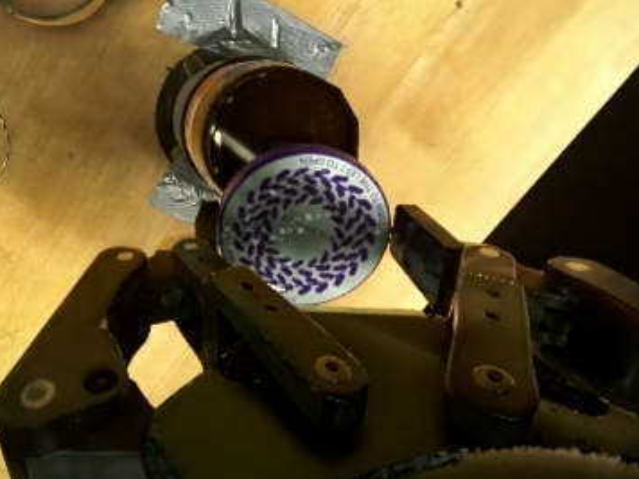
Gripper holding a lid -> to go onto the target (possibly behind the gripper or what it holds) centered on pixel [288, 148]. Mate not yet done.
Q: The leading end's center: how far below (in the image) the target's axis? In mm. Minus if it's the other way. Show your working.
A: Leading end at (299, 224), target at (288, 148)
Gap along the axis ≈ 7.6 mm
Pushed straight on, it lands at (293, 218)
Its miss has a component of 70.4 px toward the bottom of the picture
Scale that way ≈ 2.36 px/mm
Offset = 70.4 / 2.36 = 29.8 mm
Answer: 29.8

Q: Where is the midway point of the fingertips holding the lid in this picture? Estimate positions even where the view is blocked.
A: (299, 217)

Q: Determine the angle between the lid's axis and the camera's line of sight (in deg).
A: 26

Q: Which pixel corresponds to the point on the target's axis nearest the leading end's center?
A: (294, 151)

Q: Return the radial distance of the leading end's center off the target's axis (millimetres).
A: 30.1
